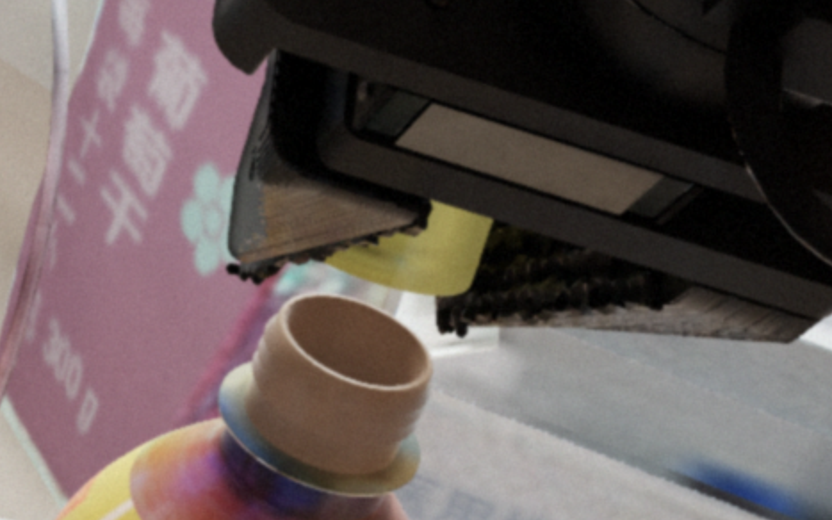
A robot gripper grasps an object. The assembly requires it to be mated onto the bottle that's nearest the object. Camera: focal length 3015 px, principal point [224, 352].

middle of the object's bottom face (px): [368, 250]
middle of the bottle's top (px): [356, 341]
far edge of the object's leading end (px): [381, 224]
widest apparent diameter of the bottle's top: 167 px
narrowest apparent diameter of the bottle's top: 83 px
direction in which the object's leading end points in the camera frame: [-0.32, 0.89, 0.32]
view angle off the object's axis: 74°
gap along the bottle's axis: 24 mm
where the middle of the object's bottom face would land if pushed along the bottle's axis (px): [311, 384]
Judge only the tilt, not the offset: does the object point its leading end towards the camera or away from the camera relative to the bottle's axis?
towards
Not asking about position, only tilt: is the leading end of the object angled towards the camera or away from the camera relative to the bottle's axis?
towards
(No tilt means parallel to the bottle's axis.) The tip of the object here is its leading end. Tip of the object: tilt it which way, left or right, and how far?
3° to the left
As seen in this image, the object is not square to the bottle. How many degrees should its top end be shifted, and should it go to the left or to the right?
3 degrees, to the right
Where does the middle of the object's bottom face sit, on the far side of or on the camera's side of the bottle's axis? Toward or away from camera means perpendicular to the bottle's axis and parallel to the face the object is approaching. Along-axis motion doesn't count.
camera's side
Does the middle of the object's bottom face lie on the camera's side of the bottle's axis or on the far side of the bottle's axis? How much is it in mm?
camera's side, 17 mm
